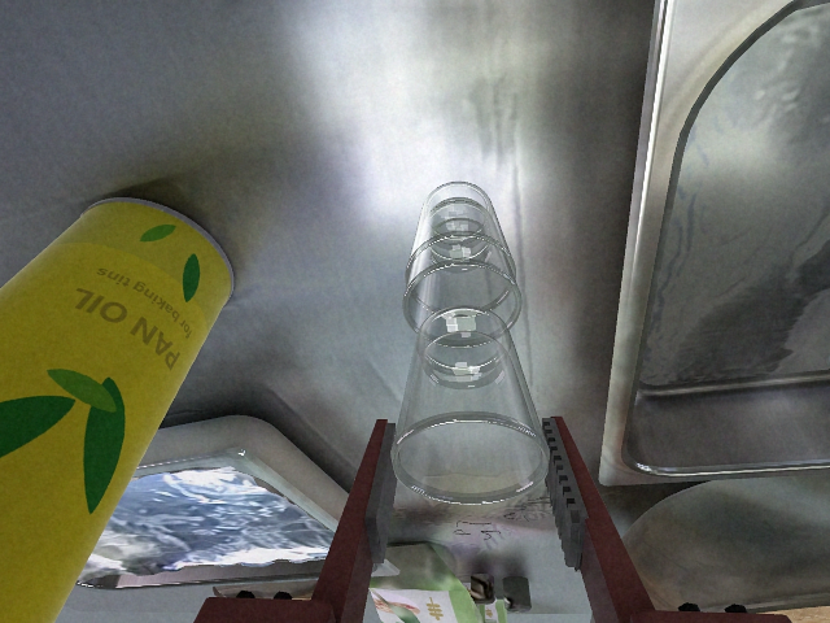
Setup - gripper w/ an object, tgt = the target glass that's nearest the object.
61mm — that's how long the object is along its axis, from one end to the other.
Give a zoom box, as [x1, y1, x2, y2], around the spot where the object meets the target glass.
[330, 200, 670, 540]
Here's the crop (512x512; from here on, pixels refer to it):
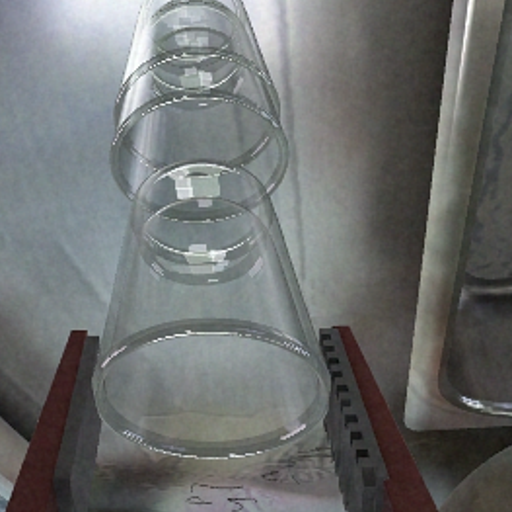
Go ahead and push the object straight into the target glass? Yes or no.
No. Tilt the object's tail end 5° away from the camera, pivoting on its leading end. Move the object 7.9 mm toward the camera. Then push it straight in.
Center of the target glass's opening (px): (198, 165)
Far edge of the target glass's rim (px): (200, 220)
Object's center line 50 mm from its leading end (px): (208, 361)
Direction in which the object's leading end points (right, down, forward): [0.05, -0.64, 0.77]
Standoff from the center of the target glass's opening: 10.1 mm
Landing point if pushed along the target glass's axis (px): (199, 185)
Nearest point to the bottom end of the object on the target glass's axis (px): (199, 191)
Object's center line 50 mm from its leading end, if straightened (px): (207, 370)
